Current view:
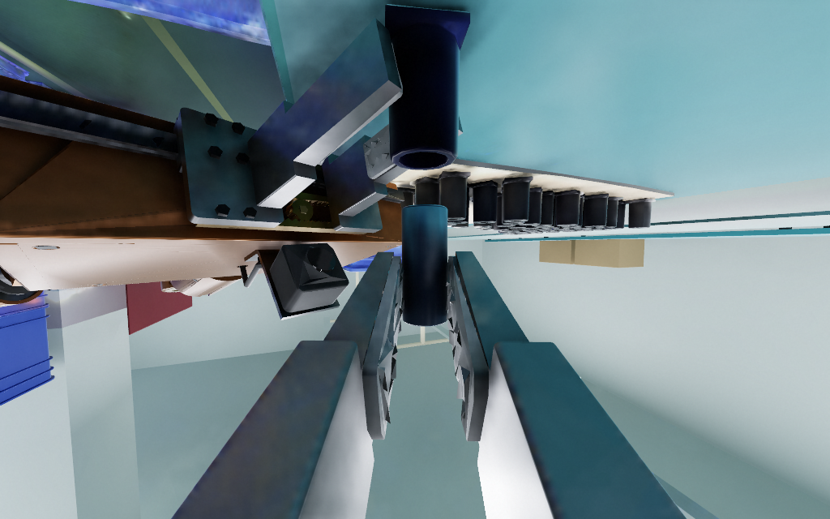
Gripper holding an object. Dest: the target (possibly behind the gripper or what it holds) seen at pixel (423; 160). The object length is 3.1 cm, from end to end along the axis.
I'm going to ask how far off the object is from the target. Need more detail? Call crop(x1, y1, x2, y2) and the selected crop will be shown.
crop(240, 90, 540, 390)
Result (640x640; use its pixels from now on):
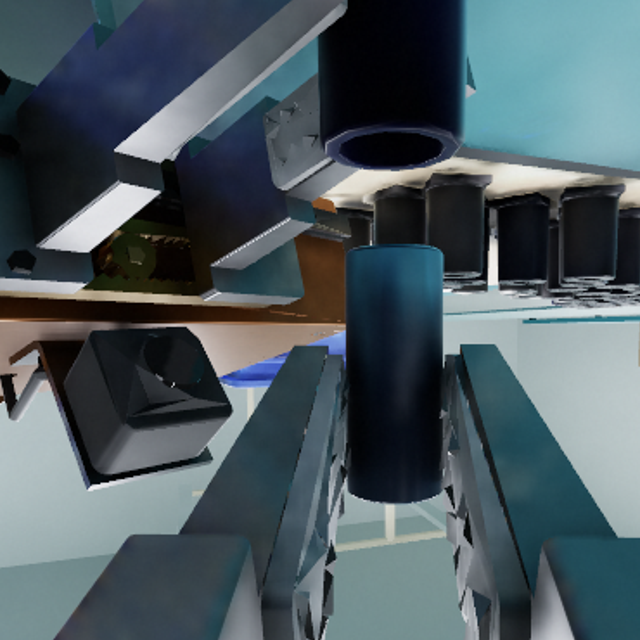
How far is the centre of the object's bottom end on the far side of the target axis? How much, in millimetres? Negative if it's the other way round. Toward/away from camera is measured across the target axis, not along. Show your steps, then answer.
Leading end at x=393, y=251, target at x=391, y=151
Gap along the axis ≈ 13.7 mm
Pushed straight in, it lands at x=393, y=142
Its miss has a component of 9.0 px towards the camera
Scale that way ≈ 2.59 px/mm
Offset = 9.0 / 2.59 = 3.5 mm
Final answer: -3.5
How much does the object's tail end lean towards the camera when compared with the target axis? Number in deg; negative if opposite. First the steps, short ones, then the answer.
If it were straight, the object would be seen about 82° from end-on
It's seen about 81° from end-on
Its tail end leans 82 - 81 = 1° towards the camera, so its leading end points away from the camera
Final answer: +1
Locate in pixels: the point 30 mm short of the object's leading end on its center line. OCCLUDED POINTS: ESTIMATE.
x=394, y=483
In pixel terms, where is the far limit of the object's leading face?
x=393, y=258
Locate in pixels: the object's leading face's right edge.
x=443, y=251
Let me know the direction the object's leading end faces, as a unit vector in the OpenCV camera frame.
[0.00, -1.00, -0.04]
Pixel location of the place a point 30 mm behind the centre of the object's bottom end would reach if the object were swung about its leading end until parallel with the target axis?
x=394, y=482
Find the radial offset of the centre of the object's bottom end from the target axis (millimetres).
3.5 mm
